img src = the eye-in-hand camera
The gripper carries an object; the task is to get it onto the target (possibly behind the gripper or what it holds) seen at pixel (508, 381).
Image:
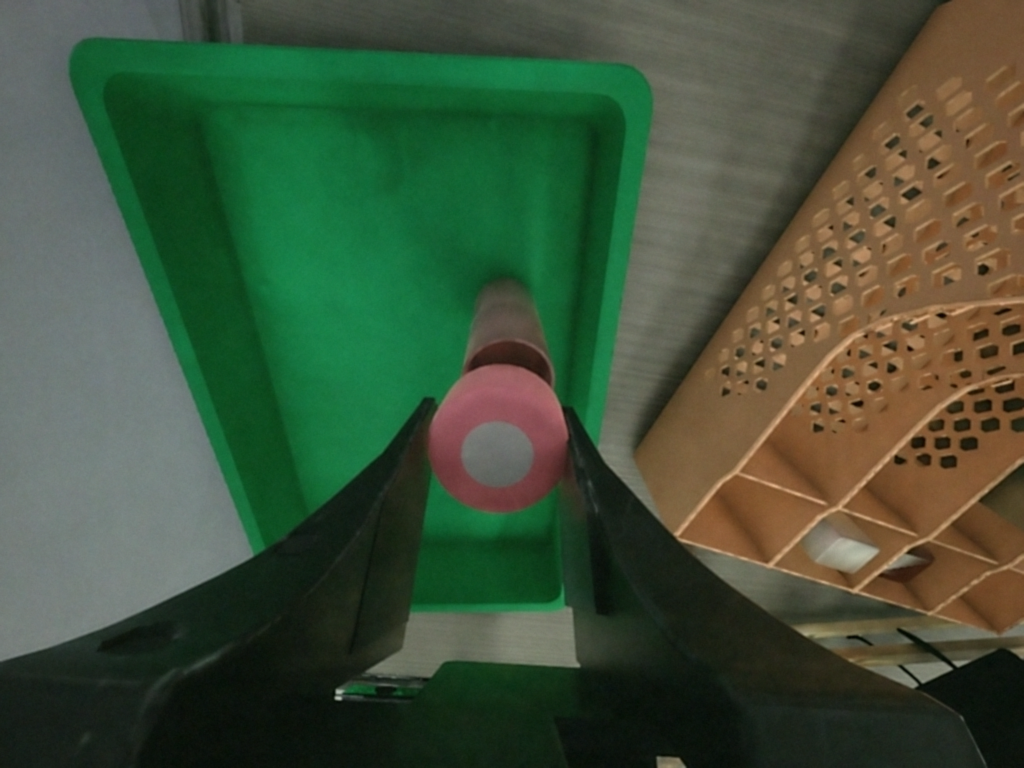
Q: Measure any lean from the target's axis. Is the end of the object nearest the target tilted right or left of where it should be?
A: right
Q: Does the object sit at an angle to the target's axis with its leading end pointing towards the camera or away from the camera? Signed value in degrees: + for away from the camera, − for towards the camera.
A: 11
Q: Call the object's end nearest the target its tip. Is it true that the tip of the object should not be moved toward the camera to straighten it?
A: No
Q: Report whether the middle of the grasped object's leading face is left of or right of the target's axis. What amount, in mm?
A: 3.1 mm left
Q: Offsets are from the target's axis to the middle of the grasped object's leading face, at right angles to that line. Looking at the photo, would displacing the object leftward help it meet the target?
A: No
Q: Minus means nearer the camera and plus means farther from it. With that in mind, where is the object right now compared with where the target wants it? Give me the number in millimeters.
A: -0.8 mm
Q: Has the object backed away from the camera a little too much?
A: No
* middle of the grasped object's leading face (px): (501, 423)
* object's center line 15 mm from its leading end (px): (499, 441)
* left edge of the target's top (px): (460, 383)
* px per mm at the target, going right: 2.3
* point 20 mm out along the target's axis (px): (509, 404)
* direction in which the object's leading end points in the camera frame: [0.02, -0.28, 0.96]
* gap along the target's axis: 34.6 mm
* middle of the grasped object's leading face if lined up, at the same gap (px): (510, 425)
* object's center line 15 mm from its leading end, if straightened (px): (501, 449)
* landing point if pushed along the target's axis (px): (501, 380)
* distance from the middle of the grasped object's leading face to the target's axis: 3.2 mm
